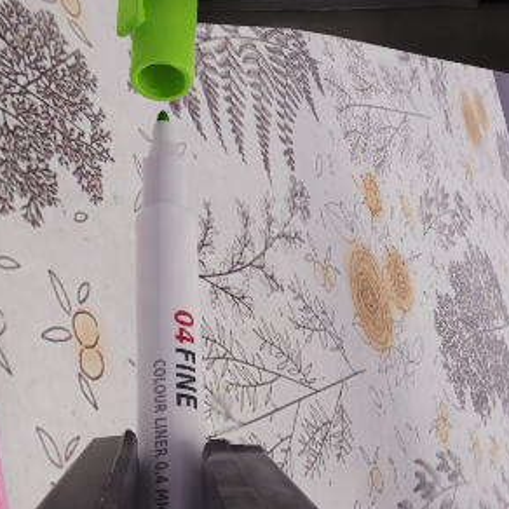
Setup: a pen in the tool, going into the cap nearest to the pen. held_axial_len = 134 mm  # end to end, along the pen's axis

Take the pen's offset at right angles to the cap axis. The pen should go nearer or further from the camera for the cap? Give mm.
Nearer, 4.3 mm.
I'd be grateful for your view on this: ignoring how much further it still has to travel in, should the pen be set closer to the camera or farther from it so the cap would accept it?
closer
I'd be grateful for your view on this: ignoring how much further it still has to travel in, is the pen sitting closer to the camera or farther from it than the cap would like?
farther
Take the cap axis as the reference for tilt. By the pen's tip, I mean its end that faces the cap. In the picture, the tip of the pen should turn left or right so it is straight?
right
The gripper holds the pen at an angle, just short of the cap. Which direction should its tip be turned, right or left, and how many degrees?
Right, 4 degrees
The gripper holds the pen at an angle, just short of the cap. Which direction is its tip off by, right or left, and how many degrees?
Left, 4 degrees
